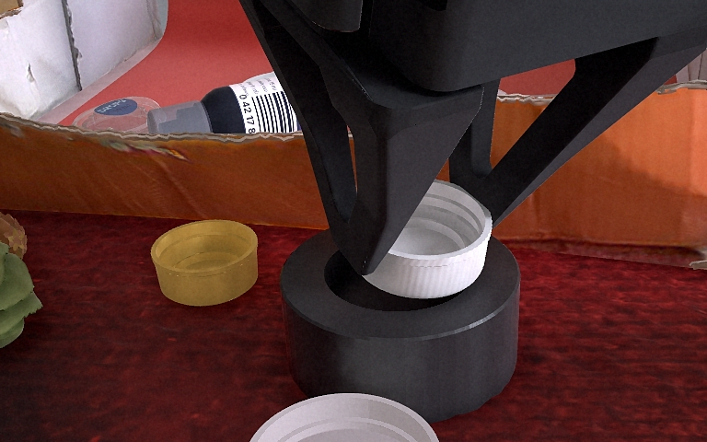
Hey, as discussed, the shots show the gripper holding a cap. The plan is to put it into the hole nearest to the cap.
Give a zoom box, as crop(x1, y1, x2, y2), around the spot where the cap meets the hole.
crop(250, 132, 560, 442)
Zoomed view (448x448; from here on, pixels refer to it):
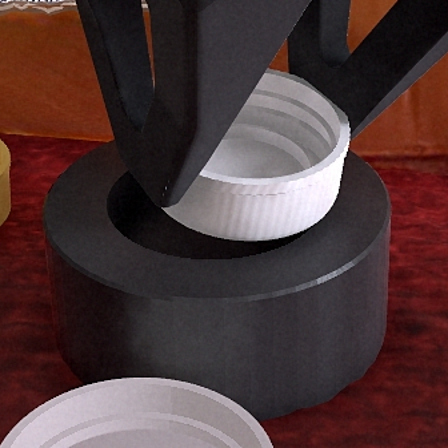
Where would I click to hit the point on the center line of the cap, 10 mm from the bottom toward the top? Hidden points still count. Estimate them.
[245, 138]
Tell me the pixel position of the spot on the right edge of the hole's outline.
[324, 196]
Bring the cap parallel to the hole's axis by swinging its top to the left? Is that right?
Yes
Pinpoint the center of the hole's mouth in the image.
[215, 198]
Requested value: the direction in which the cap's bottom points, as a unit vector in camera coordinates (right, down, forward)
[-0.03, 0.81, 0.58]
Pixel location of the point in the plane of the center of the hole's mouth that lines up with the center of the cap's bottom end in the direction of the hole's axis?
[242, 199]
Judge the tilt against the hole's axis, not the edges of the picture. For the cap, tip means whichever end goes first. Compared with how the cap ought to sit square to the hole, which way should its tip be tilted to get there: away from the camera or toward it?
Toward it
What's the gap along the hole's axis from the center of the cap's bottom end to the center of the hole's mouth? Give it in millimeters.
3 mm
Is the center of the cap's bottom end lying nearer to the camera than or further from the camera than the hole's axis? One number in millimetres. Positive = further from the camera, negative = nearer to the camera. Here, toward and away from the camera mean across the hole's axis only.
0
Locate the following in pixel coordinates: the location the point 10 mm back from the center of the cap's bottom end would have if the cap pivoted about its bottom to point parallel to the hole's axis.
[240, 134]
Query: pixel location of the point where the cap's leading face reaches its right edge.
[336, 188]
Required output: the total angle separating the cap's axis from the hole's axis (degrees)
9°
